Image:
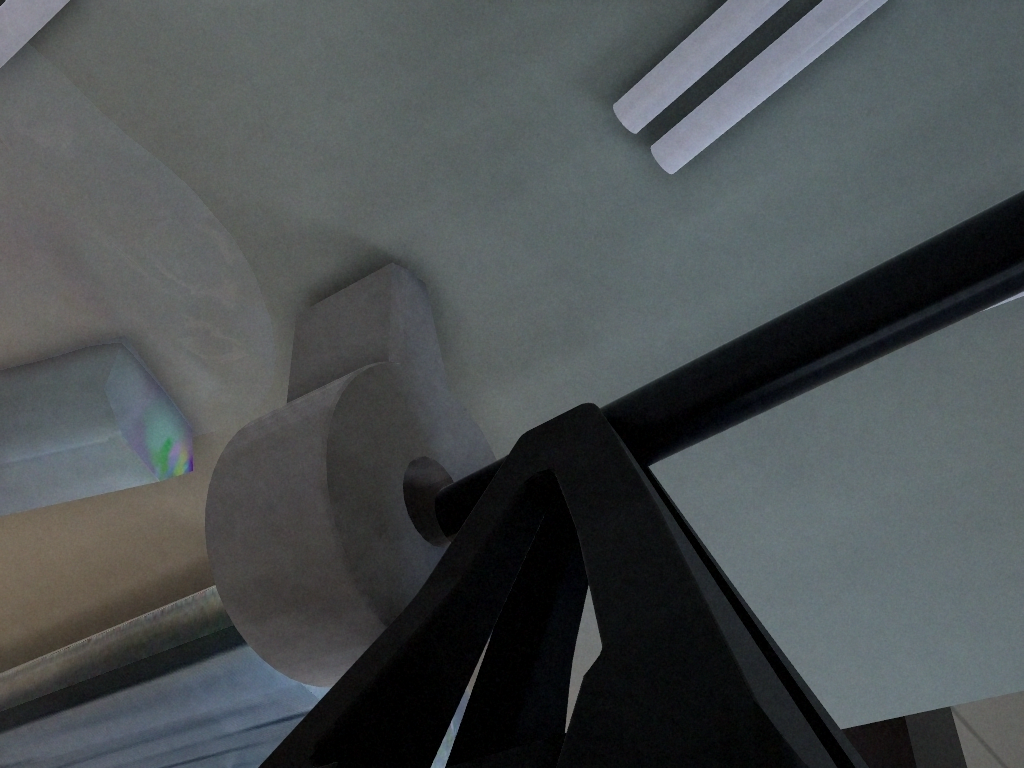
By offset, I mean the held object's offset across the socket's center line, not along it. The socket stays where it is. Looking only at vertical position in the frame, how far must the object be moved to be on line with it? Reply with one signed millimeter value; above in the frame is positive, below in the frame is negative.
+4.1 mm
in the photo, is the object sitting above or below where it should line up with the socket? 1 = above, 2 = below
2
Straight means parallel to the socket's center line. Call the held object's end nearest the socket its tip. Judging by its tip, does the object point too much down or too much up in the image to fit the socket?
down
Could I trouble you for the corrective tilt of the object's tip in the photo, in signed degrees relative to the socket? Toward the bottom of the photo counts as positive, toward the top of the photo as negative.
-6°
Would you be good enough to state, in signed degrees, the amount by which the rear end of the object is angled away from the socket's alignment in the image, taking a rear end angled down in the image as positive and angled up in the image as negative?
-6°
